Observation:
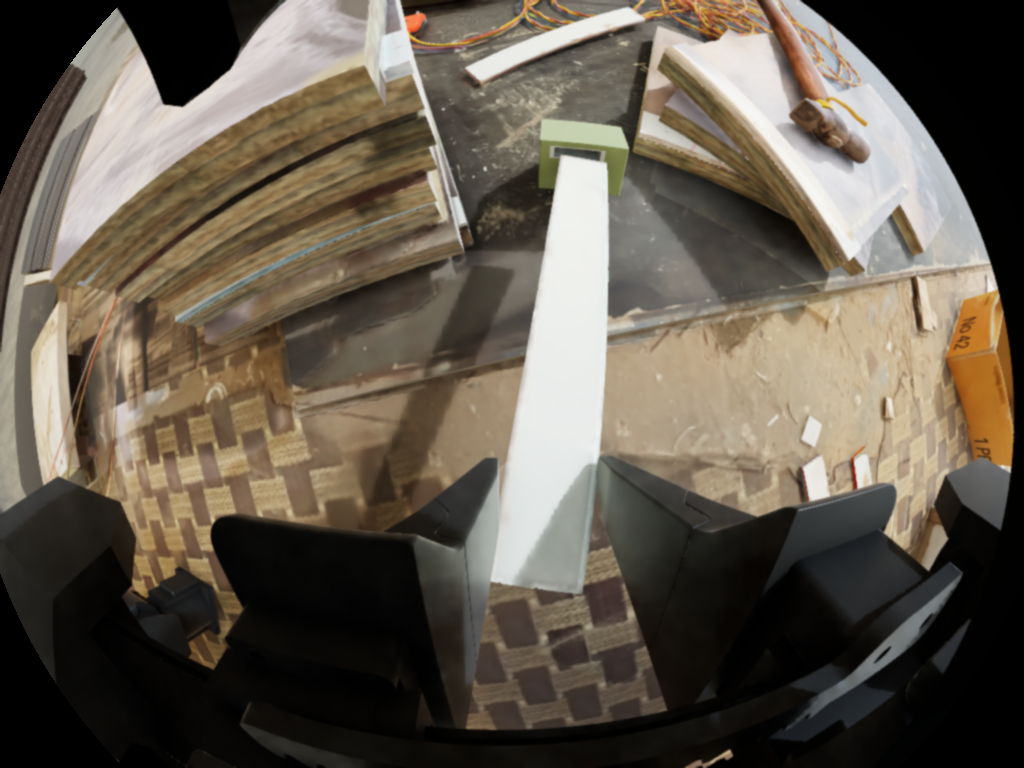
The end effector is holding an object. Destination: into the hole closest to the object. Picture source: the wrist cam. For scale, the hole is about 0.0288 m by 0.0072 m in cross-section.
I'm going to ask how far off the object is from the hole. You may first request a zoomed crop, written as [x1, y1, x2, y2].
[520, 130, 670, 280]
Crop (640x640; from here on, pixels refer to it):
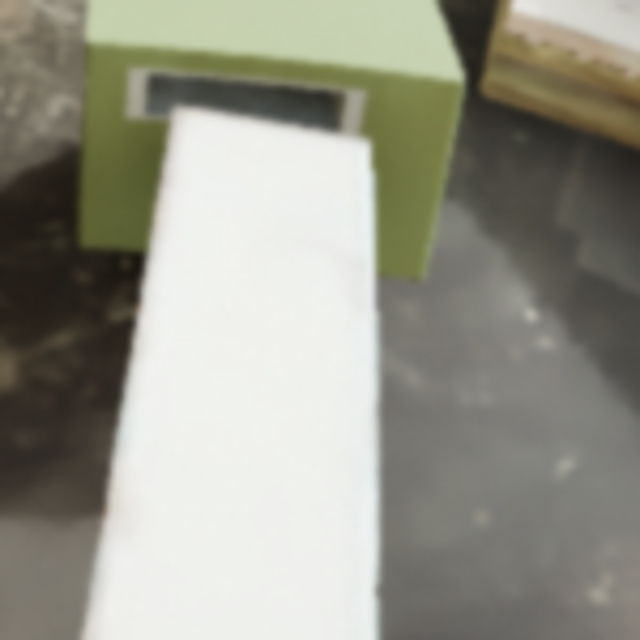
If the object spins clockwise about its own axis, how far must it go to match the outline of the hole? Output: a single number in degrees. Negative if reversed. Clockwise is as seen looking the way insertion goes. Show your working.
Across its leading end, its midline runs from (171, 122) to (366, 157)
Matched to the hole, that would run from (171, 126) to (367, 153)
So it's rolled about 3° clockwise
Answer: -3
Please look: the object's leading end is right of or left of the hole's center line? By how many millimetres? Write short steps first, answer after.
Leading end at (269, 138), hole at (245, 102)
Gap along the axis ≈ 11.7 mm
Pushed straight in, it lands at (265, 103)
Its miss has a component of 19.3 px right
Scale that way ≈ 6.87 px/mm
Offset = 19.3 / 6.87 = 2.8 mm
Answer: 2.8 mm right
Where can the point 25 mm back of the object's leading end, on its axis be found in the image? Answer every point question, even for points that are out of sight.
(263, 226)
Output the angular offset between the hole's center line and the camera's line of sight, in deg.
26
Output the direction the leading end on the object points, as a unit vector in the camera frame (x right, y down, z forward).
[0.17, -0.88, 0.45]
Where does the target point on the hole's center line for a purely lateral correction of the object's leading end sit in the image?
(249, 137)
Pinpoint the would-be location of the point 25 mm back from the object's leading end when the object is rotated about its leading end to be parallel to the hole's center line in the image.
(280, 224)
